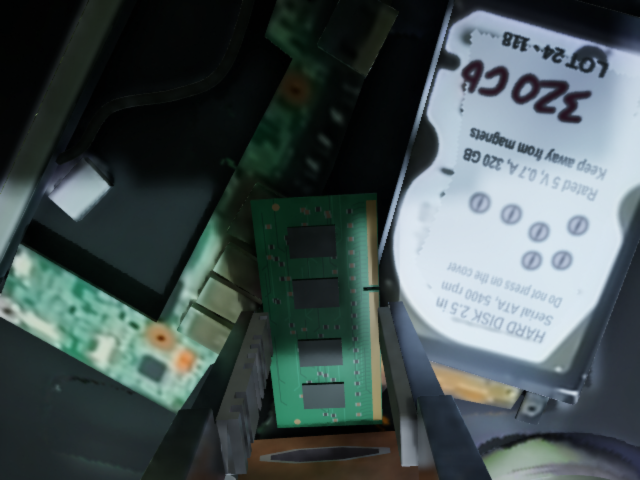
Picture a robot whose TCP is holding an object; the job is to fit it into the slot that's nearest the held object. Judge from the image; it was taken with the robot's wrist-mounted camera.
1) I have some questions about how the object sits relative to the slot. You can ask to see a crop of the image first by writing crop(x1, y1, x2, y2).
crop(90, 90, 480, 480)
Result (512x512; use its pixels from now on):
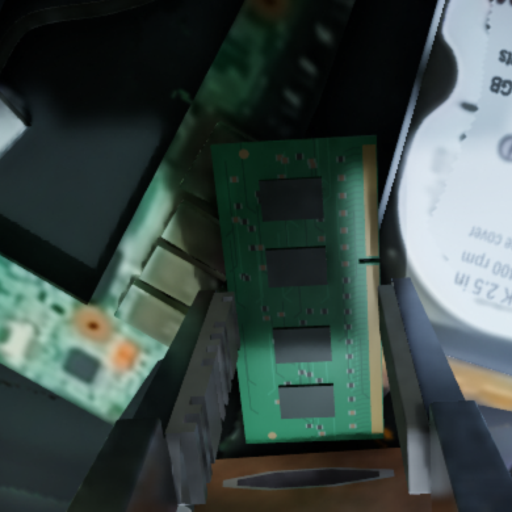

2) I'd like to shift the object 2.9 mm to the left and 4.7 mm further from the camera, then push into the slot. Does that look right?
Not yet. That move goes the wrong way. Swing the object's rear end 4° to the left and 12° nearer to the camera, pivoting on its leading end. Move the object 2.9 mm to the left and 4.7 mm nearer to the camera. Then push it straight in.

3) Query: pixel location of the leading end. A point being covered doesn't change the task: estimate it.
(314, 439)

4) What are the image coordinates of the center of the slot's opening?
(307, 478)

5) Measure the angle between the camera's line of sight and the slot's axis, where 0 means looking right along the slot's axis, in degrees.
34

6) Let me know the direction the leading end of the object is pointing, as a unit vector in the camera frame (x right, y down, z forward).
[0.06, 0.93, 0.35]

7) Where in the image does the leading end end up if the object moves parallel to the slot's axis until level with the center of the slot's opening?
(317, 456)

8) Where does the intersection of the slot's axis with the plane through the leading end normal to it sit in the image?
(304, 460)
